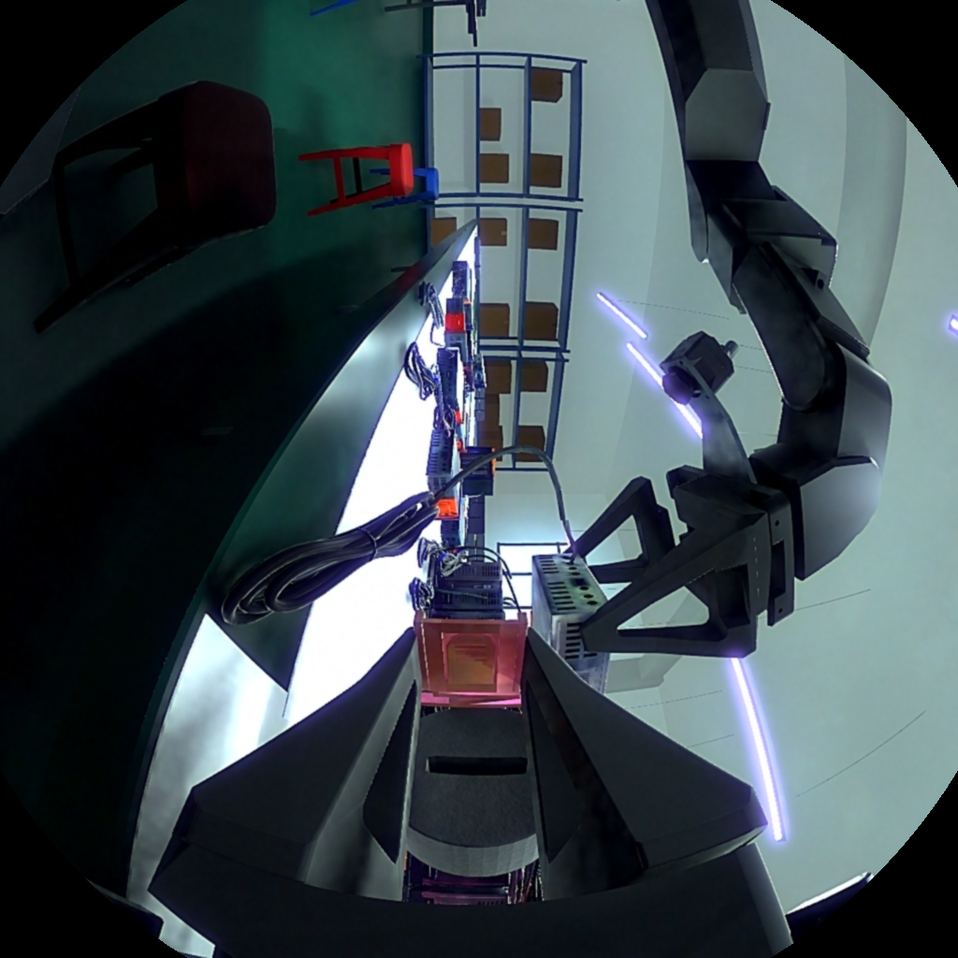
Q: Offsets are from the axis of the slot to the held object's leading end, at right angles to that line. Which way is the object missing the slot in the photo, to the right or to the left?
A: It's missing it to the left.
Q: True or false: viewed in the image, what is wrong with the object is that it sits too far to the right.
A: False
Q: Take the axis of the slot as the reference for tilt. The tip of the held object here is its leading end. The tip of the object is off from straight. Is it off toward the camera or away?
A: away
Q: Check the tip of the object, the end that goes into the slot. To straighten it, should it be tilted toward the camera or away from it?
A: Toward the camera
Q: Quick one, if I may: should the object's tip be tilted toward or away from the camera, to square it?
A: Toward
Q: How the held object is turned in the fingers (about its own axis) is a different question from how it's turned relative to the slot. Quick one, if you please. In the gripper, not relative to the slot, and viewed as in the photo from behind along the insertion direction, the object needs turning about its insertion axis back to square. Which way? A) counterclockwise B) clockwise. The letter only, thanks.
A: A
